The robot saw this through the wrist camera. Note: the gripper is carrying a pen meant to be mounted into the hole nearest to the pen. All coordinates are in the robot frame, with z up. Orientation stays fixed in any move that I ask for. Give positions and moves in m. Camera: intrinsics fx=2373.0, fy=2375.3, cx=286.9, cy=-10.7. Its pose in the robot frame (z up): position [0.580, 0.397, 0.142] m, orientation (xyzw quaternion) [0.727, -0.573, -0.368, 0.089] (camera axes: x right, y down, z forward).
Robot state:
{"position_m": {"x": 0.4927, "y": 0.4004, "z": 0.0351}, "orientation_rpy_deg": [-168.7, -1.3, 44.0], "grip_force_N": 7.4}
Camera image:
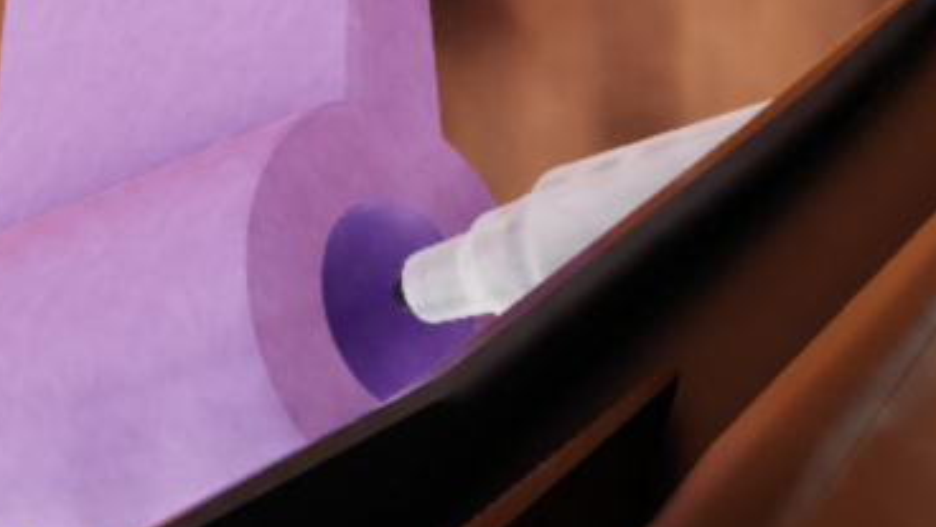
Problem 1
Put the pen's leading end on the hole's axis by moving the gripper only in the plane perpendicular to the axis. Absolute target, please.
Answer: {"x": 0.4906, "y": 0.3983, "z": 0.0309}
